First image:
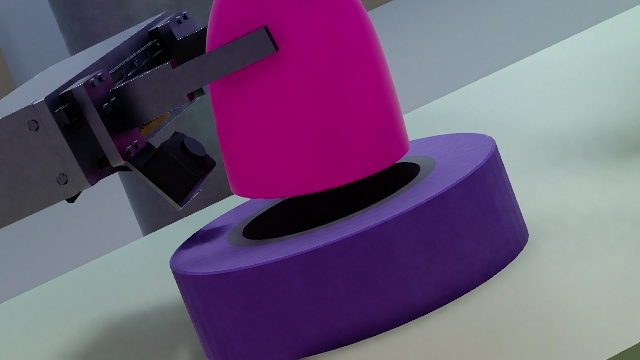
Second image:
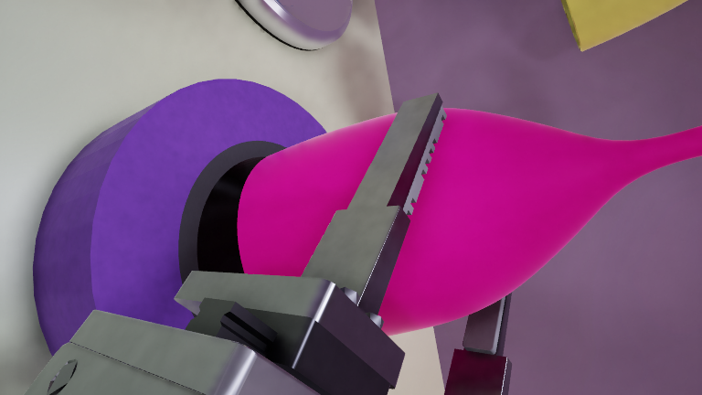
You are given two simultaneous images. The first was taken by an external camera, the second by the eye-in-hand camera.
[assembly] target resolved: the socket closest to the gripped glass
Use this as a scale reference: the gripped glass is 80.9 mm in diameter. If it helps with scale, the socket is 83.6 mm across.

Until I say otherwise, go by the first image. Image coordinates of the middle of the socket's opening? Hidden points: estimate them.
[331, 200]
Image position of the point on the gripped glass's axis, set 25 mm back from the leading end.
[306, 113]
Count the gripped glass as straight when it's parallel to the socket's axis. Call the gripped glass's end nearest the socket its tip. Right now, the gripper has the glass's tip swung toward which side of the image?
Left
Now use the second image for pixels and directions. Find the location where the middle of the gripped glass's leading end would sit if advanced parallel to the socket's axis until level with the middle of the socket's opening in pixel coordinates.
[282, 248]
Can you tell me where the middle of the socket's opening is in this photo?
[280, 250]
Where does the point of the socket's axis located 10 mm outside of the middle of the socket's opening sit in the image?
[297, 247]
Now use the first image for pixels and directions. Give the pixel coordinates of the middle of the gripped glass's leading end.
[320, 167]
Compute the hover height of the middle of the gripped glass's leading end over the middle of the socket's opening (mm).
15.5
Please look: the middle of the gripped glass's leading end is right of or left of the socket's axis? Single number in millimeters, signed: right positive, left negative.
0.8
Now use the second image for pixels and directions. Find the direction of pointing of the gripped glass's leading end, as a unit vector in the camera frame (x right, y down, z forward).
[-0.84, 0.27, 0.47]
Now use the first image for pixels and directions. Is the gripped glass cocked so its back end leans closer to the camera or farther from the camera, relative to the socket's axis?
closer
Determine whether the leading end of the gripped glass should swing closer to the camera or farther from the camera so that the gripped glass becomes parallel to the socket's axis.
closer
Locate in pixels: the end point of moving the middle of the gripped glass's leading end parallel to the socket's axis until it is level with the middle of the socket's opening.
[332, 199]
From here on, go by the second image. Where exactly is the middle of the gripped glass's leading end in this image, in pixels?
[308, 244]
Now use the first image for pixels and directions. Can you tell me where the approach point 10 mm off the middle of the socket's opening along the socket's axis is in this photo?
[323, 179]
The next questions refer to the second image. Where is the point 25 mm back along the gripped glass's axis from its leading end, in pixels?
[359, 231]
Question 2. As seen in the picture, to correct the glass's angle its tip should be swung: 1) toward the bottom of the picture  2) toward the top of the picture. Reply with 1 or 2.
2
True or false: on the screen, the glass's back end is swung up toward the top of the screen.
True
